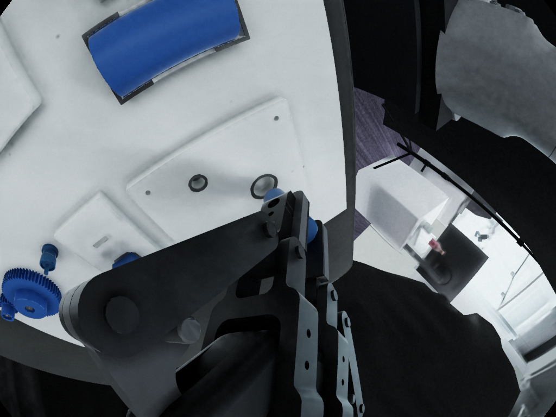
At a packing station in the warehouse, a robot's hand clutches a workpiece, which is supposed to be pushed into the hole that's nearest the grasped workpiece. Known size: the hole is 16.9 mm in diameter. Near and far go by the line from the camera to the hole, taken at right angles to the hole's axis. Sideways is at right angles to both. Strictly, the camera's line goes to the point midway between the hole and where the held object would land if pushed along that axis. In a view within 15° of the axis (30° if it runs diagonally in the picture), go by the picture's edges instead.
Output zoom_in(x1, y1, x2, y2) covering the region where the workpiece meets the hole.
zoom_in(230, 140, 330, 240)
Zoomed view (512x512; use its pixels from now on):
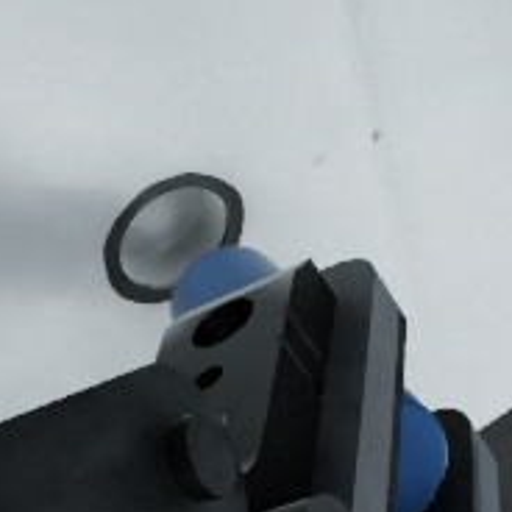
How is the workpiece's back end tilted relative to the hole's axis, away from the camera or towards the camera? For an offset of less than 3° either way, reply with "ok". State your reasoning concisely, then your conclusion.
If it were straight, the workpiece would be seen about 48° from end-on
It's seen about 26° from end-on
Its back end leans 48 - 26 = 22° towards the camera, so its leading end points away from the camera
=> Towards
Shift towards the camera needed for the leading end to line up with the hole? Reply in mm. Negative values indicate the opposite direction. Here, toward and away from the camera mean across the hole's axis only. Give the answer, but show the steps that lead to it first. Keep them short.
Leading end at (228, 302), hole at (175, 239)
Gap along the axis ≈ 15.7 mm
Pushed straight in, it lands at (176, 238)
Its miss has a component of 0.2 px towards the camera
Scale that way ≈ 5.09 px/mm
Offset = 0.2 / 5.09 = 0.0 mm
=> 0.0
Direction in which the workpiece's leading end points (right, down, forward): [-0.29, -0.36, 0.88]
